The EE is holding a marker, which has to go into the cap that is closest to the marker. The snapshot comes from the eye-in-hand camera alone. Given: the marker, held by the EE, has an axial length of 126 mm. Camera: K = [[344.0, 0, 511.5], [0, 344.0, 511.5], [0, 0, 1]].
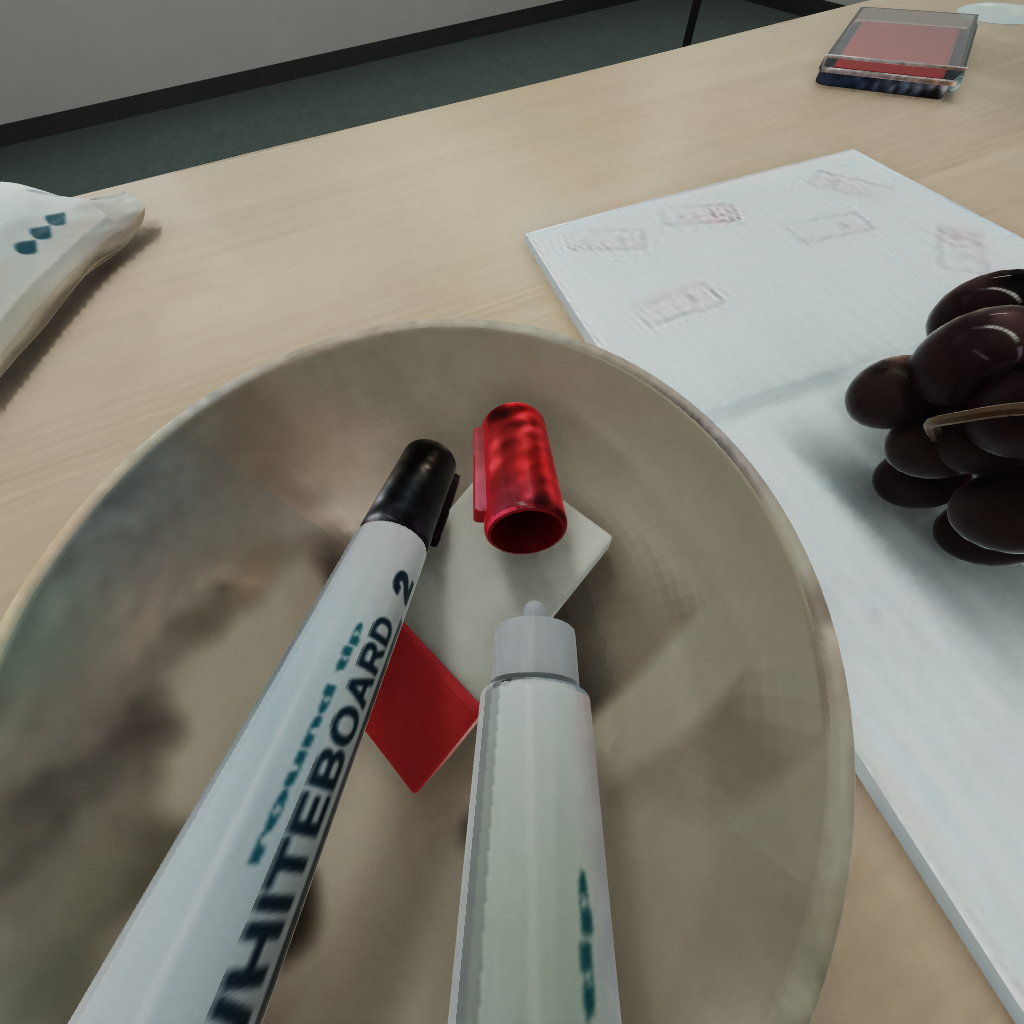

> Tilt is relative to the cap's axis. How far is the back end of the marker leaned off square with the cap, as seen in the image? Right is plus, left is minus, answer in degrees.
-7°
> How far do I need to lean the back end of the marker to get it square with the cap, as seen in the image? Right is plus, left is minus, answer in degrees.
7°
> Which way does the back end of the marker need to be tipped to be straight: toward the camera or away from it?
The back end needs to be tipped away from the camera.
